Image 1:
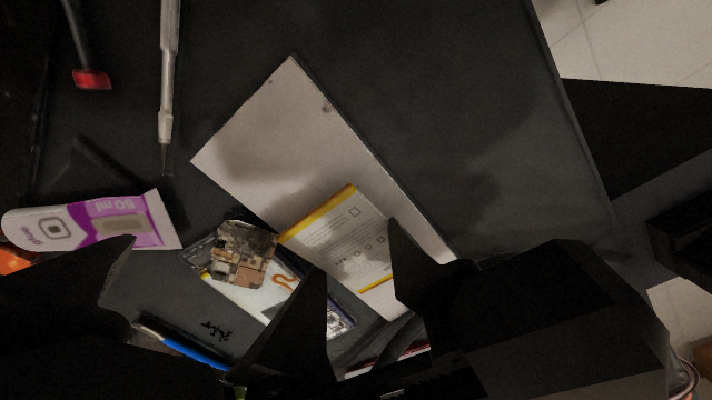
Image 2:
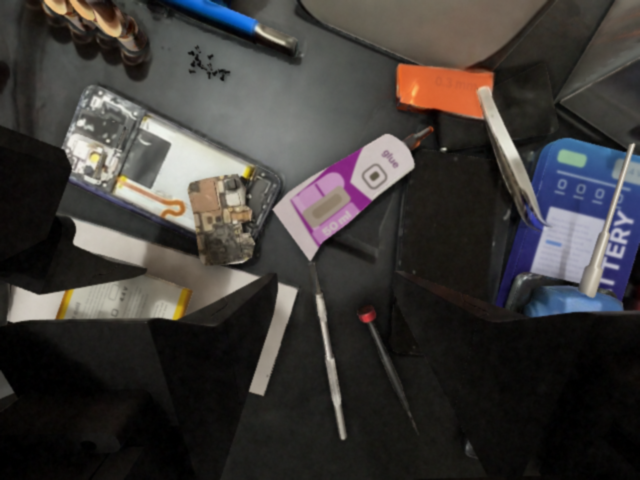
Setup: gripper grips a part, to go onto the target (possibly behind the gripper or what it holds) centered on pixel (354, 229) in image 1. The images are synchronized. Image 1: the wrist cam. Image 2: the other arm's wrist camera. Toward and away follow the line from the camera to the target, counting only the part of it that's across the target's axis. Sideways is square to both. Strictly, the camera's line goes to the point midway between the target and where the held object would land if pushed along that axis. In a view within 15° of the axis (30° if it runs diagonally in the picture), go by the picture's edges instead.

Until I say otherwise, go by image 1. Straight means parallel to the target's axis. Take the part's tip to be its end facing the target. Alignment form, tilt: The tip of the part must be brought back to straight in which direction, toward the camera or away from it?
The tip must be brought back 8° away from the camera.

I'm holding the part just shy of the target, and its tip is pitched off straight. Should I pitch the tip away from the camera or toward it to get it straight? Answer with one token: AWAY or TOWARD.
AWAY

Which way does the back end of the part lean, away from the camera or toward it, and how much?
Away from the camera, 8 degrees.
